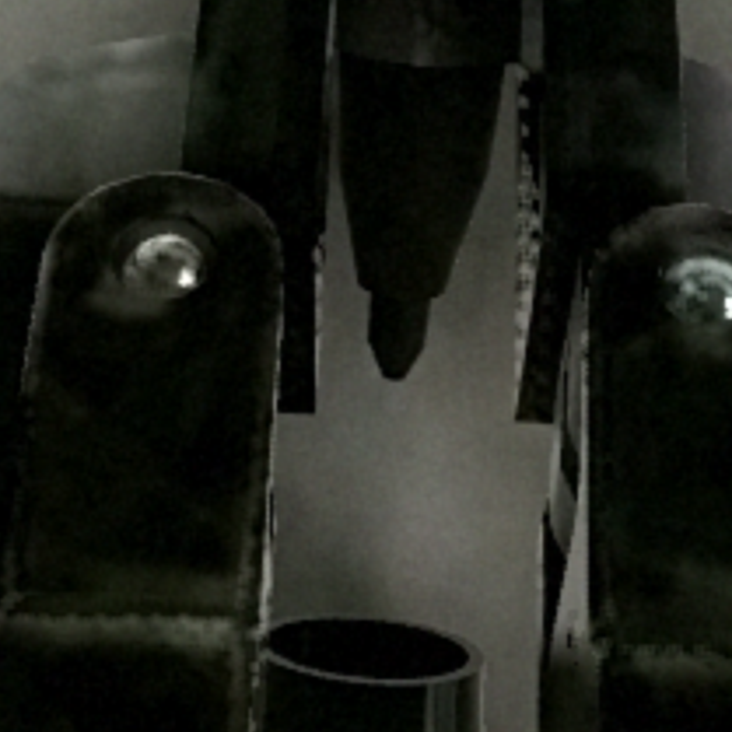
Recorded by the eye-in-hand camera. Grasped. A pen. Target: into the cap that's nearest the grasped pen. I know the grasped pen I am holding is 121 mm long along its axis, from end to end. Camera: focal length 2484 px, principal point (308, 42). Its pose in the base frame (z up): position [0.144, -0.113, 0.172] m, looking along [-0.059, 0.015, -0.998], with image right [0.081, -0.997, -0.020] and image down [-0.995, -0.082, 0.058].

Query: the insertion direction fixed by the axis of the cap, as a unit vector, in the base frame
[-1.00, 0.00, 0.02]

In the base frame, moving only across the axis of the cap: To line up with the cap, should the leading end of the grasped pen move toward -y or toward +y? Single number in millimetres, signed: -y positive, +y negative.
-0.4

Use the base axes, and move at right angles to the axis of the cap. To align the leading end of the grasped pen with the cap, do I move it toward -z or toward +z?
+z

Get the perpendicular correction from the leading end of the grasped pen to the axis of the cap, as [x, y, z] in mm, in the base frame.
[0.0, 0.4, 2.9]

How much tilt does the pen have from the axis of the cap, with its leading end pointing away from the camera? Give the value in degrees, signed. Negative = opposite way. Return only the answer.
11

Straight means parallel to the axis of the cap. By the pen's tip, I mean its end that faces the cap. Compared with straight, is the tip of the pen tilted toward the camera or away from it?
The tip is tilted 11° away from the camera.

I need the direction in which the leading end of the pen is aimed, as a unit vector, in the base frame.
[-0.98, 0.00, -0.18]

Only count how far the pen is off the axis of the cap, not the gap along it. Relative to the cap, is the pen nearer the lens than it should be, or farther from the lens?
Farther

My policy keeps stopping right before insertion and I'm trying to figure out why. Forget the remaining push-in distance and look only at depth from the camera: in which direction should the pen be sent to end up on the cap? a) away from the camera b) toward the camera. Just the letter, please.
b

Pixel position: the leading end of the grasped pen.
(393, 380)

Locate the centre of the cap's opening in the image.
(366, 648)

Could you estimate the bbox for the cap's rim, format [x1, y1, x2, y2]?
[264, 618, 468, 679]

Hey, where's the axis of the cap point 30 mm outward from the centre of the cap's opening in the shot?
(403, 199)

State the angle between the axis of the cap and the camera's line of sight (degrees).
74 degrees

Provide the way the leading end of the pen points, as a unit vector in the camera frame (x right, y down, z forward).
[-0.08, 0.97, 0.23]

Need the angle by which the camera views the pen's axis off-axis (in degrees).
69 degrees

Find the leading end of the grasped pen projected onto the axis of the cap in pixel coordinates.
(388, 387)

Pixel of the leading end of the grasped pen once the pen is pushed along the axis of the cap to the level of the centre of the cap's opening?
(371, 636)

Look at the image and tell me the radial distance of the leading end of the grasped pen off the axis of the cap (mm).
2.9 mm
